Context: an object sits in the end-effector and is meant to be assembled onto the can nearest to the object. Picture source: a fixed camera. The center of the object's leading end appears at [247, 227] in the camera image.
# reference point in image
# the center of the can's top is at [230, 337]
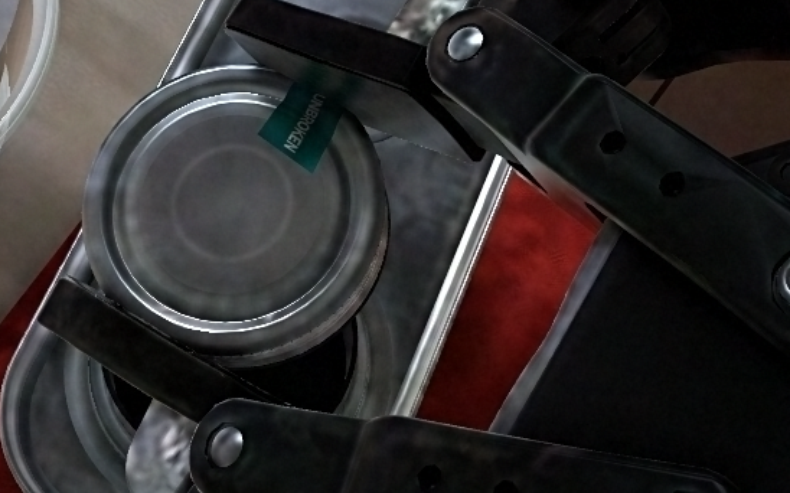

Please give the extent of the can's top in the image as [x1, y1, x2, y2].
[99, 217, 357, 465]
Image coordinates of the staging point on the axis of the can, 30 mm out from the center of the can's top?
[228, 278]
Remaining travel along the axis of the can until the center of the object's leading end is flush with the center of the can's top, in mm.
Can't tell exactly when looking along the axis: about 0 to 15 mm. A side view would help.
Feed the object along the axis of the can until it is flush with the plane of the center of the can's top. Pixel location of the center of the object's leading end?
[247, 239]
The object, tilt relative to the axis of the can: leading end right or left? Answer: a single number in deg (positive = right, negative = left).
10
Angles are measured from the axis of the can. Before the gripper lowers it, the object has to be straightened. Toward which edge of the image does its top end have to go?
Right
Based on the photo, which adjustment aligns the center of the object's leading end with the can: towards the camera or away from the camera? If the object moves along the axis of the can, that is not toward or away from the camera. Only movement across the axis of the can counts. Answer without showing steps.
towards
